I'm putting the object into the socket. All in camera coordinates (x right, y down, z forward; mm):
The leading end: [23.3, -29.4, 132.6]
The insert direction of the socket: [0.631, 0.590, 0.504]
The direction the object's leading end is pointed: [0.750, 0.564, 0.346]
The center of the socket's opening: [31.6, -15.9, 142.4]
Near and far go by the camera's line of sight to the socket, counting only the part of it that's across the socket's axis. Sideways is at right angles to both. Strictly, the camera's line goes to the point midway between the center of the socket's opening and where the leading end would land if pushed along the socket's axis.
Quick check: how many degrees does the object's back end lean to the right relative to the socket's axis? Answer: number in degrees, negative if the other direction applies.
-8
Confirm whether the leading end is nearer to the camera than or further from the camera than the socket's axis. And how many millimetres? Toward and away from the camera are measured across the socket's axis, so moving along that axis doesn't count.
Further, 0.5 mm
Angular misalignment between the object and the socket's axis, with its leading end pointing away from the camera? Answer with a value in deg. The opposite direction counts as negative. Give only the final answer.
-8
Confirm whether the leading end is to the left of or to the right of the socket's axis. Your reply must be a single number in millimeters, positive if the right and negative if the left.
4.2
